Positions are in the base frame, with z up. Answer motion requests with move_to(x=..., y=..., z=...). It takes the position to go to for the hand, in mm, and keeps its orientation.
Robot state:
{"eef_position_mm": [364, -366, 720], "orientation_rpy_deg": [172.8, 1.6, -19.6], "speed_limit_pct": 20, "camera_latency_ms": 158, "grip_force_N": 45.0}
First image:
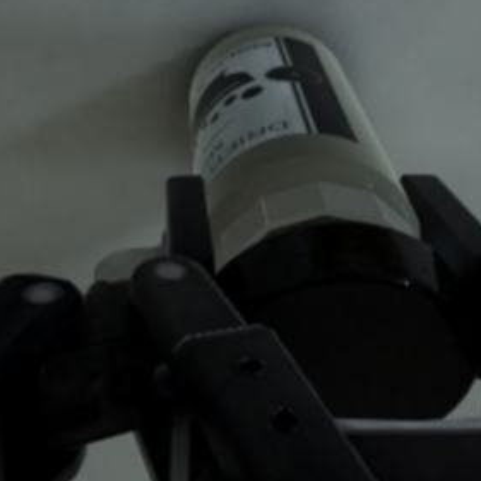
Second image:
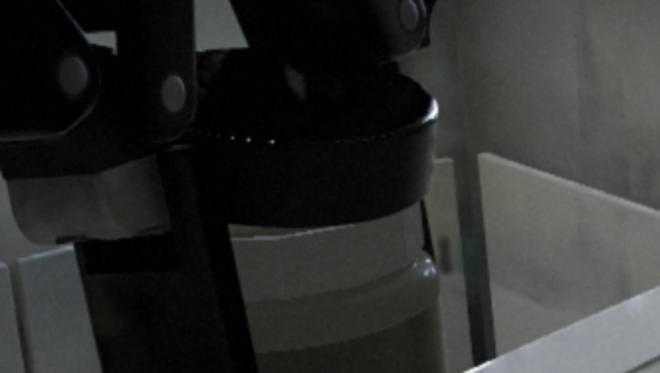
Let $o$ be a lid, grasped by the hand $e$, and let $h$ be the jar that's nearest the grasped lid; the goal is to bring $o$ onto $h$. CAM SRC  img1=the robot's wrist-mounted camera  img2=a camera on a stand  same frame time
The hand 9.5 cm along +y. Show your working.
Now at [364, -366, 720]
Move by [0, 95, 0]
x: 364 + 0 = 364
y: -366 + 95 = -271
z: 720 + 0 = 720
=> move_to(x=364, y=-271, z=720)
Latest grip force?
45.0 N
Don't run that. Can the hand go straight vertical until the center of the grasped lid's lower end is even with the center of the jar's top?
move_to(x=364, y=-366, z=716)
